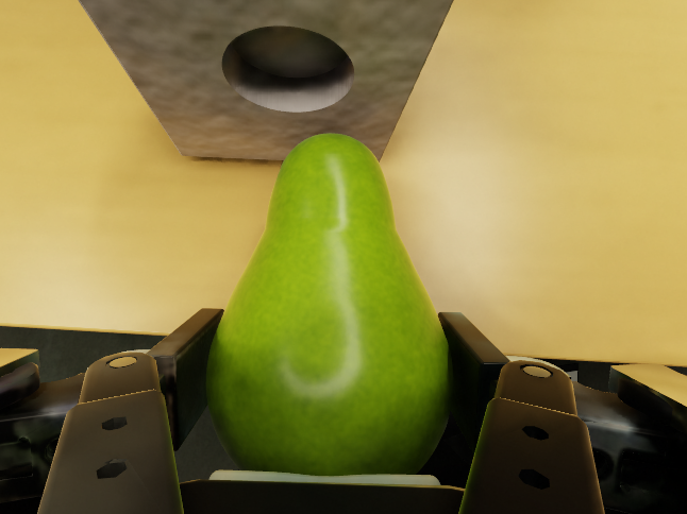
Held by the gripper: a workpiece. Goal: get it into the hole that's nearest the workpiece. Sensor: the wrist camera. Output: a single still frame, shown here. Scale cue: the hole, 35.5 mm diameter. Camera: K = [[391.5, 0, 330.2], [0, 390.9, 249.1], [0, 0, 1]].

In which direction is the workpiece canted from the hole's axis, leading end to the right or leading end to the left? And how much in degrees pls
1° left
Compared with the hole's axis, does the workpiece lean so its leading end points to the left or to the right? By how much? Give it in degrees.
1° left
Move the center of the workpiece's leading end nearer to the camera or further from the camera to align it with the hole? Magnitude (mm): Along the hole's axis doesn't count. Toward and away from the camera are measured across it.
9.4 mm nearer
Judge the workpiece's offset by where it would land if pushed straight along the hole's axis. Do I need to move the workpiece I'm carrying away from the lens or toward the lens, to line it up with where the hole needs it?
I need to move it toward the lens.
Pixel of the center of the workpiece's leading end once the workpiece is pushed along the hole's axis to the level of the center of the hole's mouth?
(331, 98)
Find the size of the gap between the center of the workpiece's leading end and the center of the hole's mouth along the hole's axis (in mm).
12.8
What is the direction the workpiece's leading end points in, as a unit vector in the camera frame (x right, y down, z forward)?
[0.00, -1.00, 0.03]
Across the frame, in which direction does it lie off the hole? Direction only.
right
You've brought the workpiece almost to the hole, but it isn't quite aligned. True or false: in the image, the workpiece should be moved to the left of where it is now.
True
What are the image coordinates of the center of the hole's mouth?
(288, 75)
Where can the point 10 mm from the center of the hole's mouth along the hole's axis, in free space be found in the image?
(287, 108)
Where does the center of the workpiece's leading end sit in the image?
(331, 137)
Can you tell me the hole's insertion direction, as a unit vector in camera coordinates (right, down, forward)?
[0.01, -0.98, 0.21]
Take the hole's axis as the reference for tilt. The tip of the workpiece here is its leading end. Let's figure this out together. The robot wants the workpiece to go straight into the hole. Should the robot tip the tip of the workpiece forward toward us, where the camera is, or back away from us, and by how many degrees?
Back away from us, 10 degrees.
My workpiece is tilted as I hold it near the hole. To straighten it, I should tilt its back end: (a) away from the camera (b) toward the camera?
b
